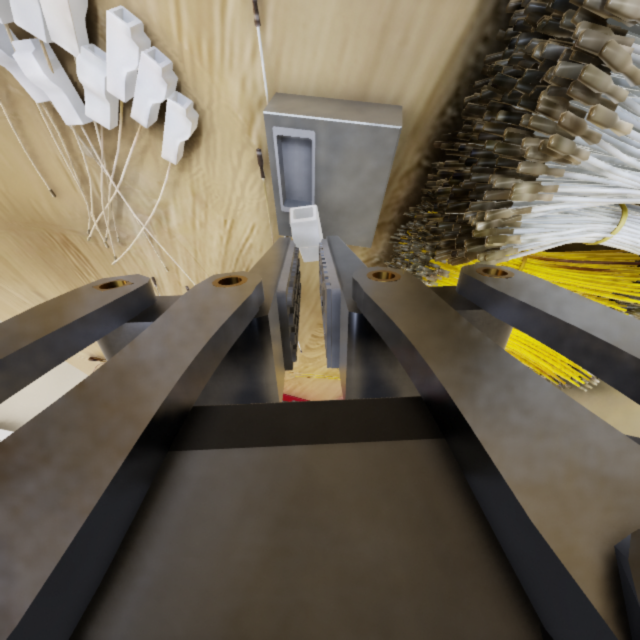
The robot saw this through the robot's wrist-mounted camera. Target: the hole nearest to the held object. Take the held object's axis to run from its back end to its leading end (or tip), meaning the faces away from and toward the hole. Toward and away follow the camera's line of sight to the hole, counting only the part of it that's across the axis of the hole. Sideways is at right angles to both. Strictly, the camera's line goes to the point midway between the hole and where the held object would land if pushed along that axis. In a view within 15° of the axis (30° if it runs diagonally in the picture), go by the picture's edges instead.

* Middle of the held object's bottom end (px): (309, 229)
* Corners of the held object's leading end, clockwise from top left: (289, 207), (316, 203), (325, 247), (303, 249)
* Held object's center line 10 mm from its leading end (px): (310, 250)
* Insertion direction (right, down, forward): [0.17, -0.83, 0.53]
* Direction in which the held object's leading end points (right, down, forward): [-0.04, -0.94, 0.33]
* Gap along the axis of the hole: 2.57 cm
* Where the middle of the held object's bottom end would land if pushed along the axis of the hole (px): (319, 192)

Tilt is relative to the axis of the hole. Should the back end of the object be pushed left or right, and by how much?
Left, 16°

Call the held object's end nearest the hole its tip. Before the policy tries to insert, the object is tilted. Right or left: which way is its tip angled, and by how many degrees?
Left, 16 degrees

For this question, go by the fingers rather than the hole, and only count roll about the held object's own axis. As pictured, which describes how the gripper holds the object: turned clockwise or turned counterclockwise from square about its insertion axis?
It's held turned counterclockwise from square.

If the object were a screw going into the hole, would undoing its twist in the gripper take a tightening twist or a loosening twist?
It would take a tightening twist of 8 degrees.

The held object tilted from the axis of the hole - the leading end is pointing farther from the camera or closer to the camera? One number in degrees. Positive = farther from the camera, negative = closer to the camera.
-9

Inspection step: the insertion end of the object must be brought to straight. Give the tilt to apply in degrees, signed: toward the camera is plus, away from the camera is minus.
-9°

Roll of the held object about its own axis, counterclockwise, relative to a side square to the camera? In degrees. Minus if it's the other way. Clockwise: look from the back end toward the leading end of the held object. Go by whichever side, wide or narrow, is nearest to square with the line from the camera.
+8

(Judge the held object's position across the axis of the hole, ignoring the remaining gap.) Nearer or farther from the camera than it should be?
farther

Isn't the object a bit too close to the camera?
No

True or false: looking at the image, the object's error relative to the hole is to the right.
True

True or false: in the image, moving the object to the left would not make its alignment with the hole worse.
True

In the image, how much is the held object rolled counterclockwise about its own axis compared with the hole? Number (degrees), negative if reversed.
+8
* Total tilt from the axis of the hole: 18°
